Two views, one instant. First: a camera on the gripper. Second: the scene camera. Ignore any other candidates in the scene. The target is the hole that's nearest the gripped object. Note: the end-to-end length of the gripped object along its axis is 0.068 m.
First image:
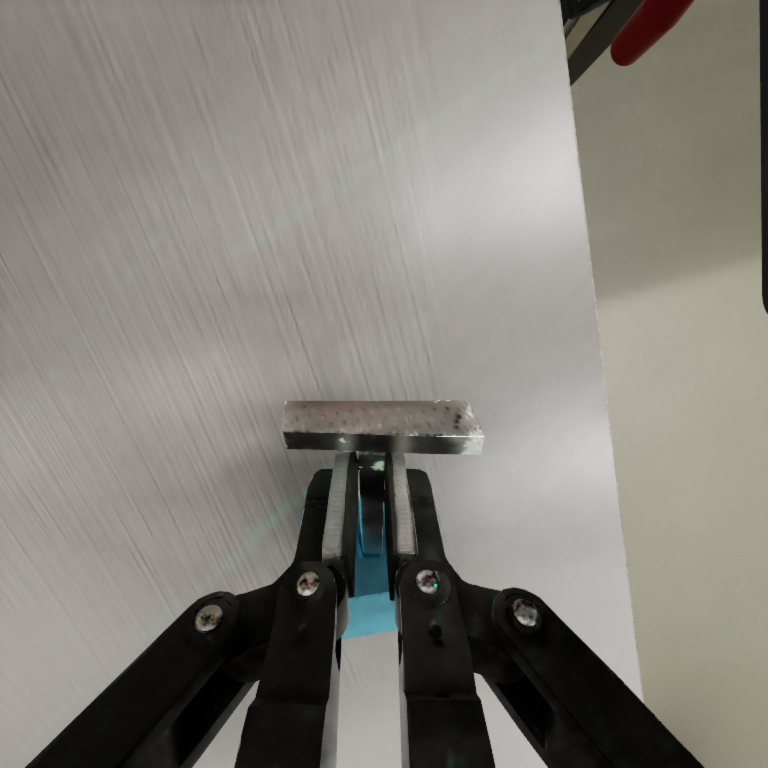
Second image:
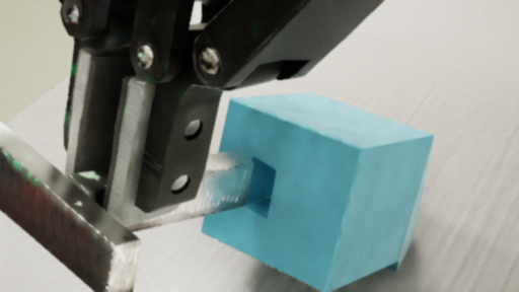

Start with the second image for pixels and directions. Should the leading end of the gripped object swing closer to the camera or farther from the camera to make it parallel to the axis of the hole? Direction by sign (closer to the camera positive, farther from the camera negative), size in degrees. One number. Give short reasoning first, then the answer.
Leading end at [241, 177]
50 mm back along its center line: [102, 202]
If it were straight, that would be at [117, 202]
The difference has a component of 15.5 px farther from the camera
At about 3.01 px/mm, that's 15.5 / 3.01 = 5.1 mm
Its tail end leans asin(5.1 / 50) = 6° that way, so its leading end points closer to the camera
Answer: -6
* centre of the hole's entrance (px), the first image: [366, 540]
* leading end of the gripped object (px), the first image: [371, 538]
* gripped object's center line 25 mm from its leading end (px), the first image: [370, 502]
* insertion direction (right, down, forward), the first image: [0.08, 0.75, 0.66]
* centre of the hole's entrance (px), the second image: [259, 187]
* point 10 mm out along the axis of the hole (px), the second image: [239, 191]
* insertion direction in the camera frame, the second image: [0.57, -0.09, 0.82]
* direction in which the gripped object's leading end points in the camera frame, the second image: [0.65, -0.09, 0.75]
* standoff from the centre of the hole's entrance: 7.1 mm
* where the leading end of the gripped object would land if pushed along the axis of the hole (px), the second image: [255, 174]
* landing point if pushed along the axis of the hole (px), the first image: [372, 546]

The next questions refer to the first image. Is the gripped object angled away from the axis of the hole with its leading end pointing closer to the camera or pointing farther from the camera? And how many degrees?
1° closer

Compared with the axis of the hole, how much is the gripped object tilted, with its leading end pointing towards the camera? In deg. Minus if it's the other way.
1

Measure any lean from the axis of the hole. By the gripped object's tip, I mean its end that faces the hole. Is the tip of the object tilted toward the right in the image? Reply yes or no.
no

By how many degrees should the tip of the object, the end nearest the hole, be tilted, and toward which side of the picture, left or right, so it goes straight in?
6° to the right
